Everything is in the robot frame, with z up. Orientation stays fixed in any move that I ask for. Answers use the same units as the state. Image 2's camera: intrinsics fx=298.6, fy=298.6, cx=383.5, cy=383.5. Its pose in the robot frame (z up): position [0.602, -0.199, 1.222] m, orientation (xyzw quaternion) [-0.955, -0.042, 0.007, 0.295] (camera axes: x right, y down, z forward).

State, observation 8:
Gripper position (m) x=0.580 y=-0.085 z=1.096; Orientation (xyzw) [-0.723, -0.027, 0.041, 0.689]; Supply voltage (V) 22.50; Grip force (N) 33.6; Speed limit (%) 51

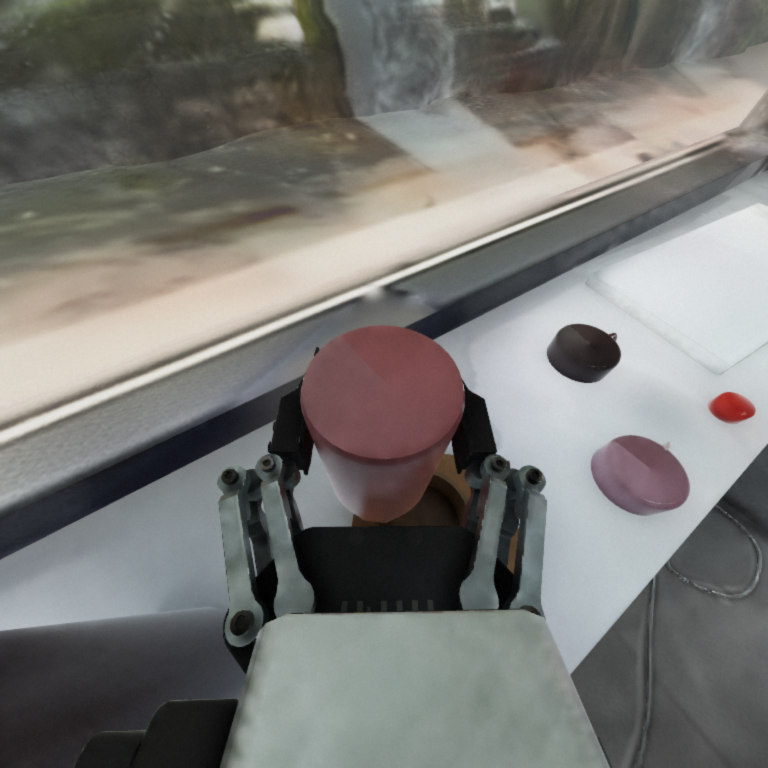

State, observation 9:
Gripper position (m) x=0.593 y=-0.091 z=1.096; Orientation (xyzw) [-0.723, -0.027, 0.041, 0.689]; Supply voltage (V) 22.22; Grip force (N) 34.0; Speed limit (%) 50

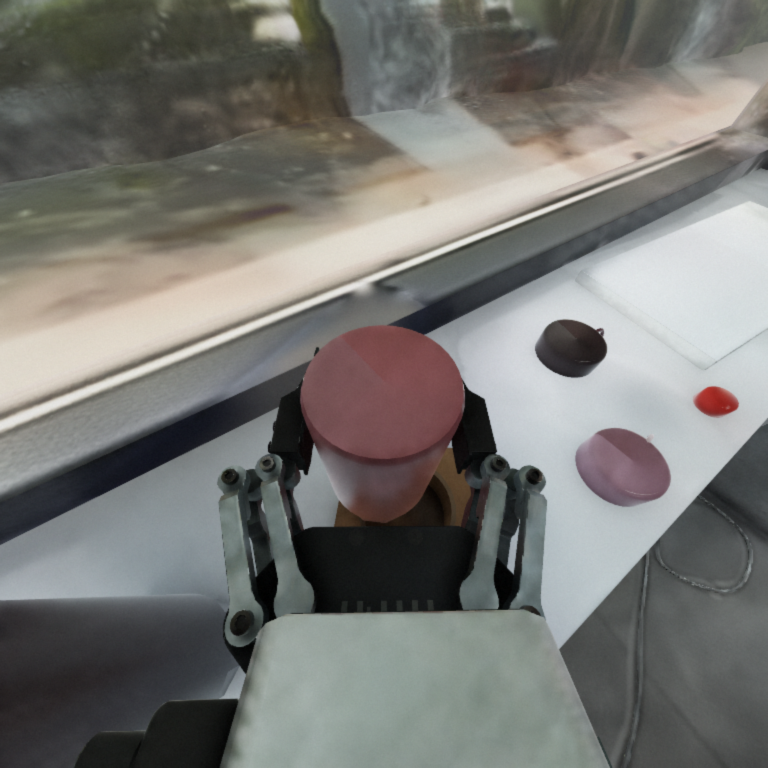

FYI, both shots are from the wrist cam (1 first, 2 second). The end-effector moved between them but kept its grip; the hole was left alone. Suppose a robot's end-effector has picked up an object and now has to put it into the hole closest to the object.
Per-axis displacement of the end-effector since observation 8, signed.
x=0.013 y=-0.006 z=0.000
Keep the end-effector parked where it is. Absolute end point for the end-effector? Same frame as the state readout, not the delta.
x=0.593 y=-0.091 z=1.096
